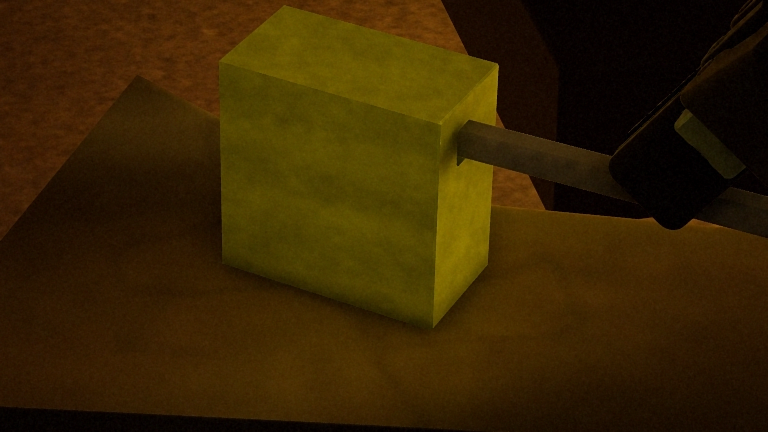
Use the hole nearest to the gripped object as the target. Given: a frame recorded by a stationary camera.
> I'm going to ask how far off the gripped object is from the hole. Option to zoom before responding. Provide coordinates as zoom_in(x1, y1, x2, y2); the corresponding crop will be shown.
zoom_in(430, 90, 590, 250)
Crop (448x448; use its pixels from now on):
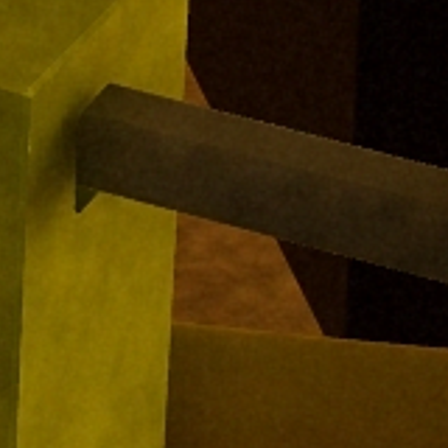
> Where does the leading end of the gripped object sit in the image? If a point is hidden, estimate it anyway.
(95, 134)
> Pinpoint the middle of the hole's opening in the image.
(95, 158)
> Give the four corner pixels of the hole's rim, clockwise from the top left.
(118, 97), (114, 176), (73, 219), (77, 140)
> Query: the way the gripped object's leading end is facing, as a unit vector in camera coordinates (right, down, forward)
[-0.89, -0.25, 0.38]
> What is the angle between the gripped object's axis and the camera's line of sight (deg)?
69°
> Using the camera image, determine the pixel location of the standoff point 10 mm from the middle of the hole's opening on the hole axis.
(205, 190)
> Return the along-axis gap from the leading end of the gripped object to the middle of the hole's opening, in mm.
1 mm
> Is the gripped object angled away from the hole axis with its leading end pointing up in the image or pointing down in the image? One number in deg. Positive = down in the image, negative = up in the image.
1
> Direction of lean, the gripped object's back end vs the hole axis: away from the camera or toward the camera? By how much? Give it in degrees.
toward, 1°
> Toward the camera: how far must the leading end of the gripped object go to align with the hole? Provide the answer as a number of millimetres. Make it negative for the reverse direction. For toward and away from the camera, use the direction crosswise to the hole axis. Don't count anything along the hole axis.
-6
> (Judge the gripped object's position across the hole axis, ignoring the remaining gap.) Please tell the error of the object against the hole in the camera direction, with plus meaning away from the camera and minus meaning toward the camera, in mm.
-6 mm
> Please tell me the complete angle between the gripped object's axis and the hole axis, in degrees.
1°
